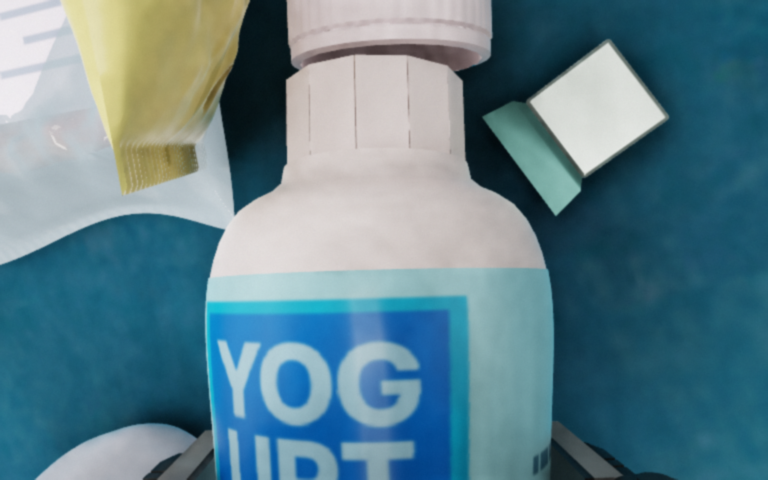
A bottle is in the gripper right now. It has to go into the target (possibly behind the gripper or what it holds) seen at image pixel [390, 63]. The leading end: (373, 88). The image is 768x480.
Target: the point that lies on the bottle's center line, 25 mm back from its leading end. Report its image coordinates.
(376, 208)
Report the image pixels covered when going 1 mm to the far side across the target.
0.9
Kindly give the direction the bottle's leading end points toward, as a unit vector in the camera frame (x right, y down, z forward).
[-0.03, -1.00, 0.09]
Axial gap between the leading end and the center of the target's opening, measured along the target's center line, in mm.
5.3 mm
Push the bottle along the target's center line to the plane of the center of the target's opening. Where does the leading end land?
(372, 61)
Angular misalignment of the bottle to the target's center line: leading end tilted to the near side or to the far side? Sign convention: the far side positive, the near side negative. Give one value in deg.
+11
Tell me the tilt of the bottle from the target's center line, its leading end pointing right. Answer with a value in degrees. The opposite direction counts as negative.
+1
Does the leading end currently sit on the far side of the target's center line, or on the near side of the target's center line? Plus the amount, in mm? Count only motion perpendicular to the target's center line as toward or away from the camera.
Near side, 2.7 mm
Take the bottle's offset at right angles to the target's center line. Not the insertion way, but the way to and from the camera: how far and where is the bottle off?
2.7 mm too close to the camera
